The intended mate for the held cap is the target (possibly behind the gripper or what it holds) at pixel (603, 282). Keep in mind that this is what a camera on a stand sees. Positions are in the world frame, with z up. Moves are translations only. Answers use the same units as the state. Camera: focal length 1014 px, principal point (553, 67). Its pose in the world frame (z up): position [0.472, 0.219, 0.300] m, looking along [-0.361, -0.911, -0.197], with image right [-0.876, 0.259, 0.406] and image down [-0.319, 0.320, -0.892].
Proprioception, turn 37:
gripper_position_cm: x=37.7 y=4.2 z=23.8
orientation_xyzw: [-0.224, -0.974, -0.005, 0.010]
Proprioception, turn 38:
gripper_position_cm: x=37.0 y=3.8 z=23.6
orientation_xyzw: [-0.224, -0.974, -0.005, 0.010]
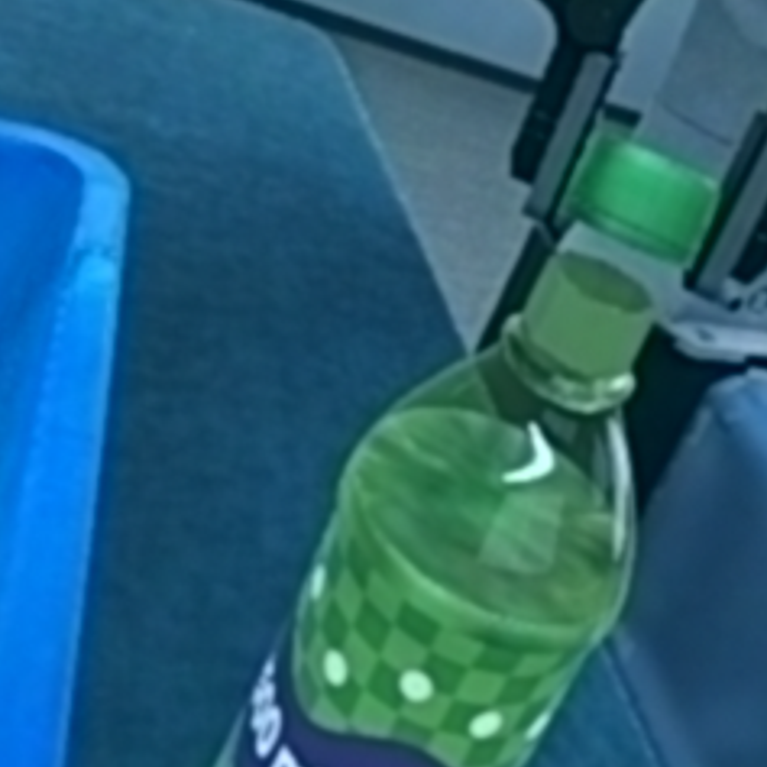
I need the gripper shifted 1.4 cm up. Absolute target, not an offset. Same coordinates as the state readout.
x=37.0 y=3.8 z=25.0
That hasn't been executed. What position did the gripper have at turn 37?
x=37.7 y=4.2 z=23.8
